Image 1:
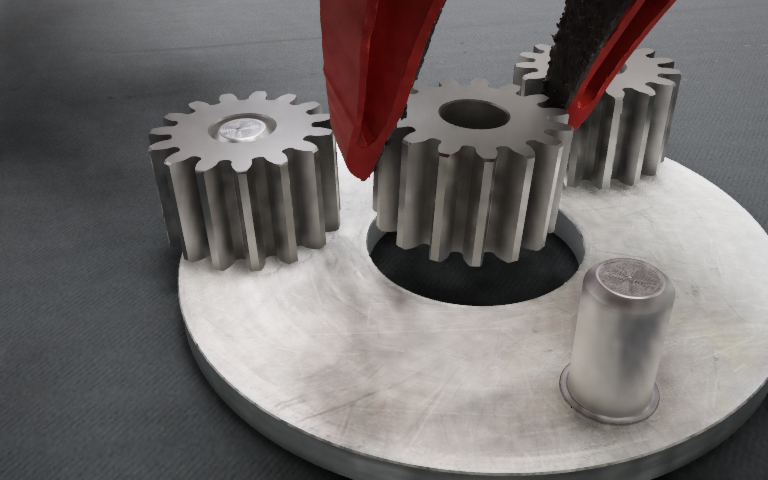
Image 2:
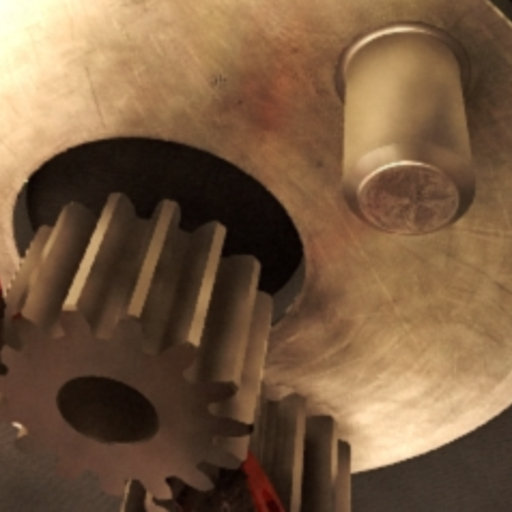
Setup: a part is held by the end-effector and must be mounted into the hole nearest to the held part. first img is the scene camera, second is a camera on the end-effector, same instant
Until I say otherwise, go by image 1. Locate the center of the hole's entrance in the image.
(474, 238)

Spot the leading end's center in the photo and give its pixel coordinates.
(462, 214)

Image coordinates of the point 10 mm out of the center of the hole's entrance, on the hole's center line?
(475, 201)

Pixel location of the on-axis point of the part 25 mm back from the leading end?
(473, 116)

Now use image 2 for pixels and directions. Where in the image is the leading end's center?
(146, 289)

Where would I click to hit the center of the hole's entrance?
(154, 254)

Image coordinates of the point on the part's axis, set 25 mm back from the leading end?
(108, 408)

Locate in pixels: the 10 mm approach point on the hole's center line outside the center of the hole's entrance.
(142, 297)

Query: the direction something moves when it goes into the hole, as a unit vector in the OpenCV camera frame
[0.22, -0.60, 0.77]

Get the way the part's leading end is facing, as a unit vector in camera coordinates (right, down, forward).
[0.26, -0.55, 0.79]

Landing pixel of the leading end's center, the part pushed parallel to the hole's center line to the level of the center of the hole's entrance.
(152, 266)

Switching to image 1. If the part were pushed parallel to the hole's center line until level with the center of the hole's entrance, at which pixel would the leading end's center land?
(462, 234)

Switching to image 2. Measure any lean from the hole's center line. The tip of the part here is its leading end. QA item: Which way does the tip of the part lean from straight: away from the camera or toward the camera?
The tip leans 2.7° away from the camera.

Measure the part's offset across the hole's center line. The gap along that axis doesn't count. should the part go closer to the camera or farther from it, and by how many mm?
closer to the camera, 3 mm

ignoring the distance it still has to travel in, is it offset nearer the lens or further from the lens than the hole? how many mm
further from the lens, 3 mm
